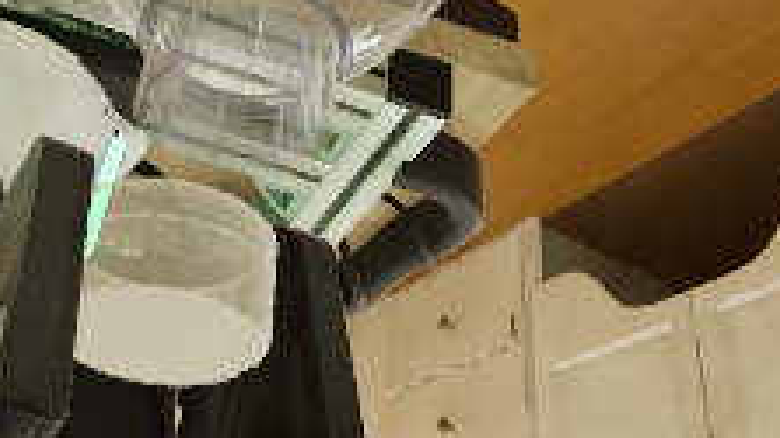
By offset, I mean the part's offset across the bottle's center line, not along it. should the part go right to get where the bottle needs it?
yes
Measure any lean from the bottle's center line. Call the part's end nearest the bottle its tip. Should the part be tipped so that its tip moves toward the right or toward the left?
Its tip should move toward the right.
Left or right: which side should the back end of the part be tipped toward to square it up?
Left
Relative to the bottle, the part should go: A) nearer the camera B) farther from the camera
A
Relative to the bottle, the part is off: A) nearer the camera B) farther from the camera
B
